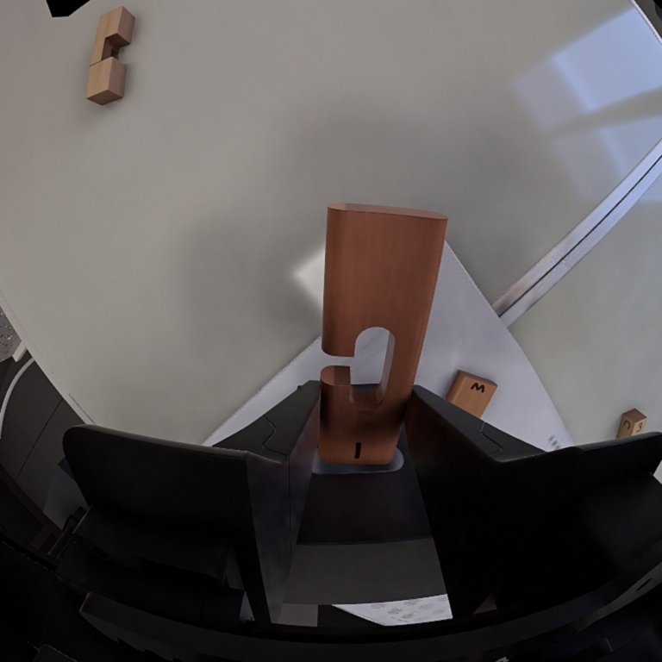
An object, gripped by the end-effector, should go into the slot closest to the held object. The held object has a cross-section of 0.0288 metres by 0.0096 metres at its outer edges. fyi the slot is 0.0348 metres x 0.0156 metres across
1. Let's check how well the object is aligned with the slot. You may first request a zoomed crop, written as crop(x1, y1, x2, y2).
crop(210, 190, 600, 580)
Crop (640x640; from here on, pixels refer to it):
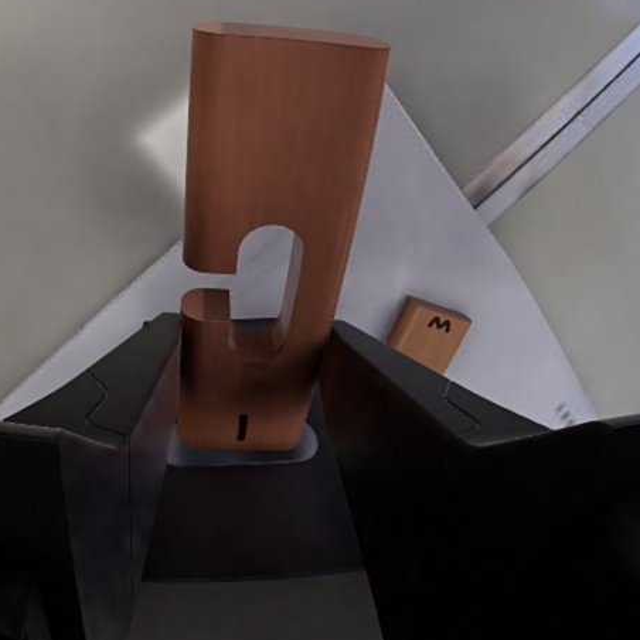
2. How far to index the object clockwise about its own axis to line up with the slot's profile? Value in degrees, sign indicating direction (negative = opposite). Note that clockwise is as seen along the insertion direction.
-1
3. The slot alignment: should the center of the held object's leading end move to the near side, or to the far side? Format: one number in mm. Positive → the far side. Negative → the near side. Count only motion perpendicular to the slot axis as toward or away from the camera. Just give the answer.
1.6
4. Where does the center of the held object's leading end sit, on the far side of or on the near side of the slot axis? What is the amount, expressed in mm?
Near side, 1.6 mm
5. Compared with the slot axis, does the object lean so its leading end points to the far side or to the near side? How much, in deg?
Far side, 15 degrees
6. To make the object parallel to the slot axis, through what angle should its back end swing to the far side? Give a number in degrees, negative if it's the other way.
15
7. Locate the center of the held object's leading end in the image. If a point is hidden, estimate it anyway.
(238, 433)
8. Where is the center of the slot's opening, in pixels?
(238, 441)
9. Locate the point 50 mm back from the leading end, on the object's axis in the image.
(265, 258)
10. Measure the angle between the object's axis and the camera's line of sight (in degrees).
37 degrees
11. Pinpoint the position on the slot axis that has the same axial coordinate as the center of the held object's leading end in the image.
(238, 429)
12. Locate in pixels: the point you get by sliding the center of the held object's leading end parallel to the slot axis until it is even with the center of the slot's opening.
(238, 446)
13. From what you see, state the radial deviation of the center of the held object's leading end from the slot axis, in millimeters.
1.6 mm
